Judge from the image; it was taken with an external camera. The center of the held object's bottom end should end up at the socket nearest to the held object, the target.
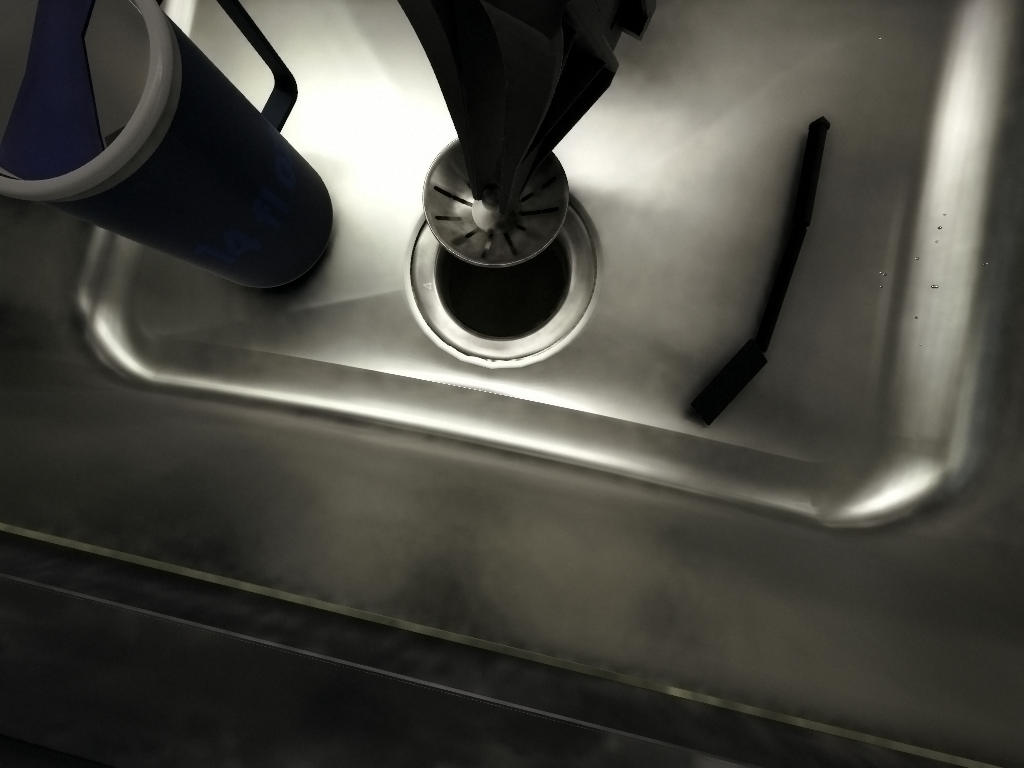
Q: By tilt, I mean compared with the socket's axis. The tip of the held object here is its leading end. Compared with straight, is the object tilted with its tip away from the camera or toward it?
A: It's tilted with its tip toward the camera.
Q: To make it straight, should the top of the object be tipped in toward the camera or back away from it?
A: It should be tipped 3.4 degrees in toward the camera.
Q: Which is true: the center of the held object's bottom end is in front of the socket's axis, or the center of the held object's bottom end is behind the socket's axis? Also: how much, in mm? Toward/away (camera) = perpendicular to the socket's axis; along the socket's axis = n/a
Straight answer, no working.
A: Behind, 32 mm
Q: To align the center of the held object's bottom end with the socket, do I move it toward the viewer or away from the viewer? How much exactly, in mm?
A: Toward, 32 mm
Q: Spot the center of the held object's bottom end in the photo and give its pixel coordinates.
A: [497, 212]
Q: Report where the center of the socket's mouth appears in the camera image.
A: [501, 268]
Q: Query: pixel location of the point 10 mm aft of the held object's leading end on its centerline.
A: [496, 202]
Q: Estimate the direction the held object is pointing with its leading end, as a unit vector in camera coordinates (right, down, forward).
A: [0.02, 0.10, 1.00]
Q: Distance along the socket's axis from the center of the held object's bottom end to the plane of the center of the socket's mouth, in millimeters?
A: 6 mm
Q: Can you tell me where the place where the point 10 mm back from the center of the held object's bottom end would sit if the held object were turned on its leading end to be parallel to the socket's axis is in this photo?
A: [495, 203]
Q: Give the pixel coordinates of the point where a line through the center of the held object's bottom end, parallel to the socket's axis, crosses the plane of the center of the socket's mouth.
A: [498, 217]
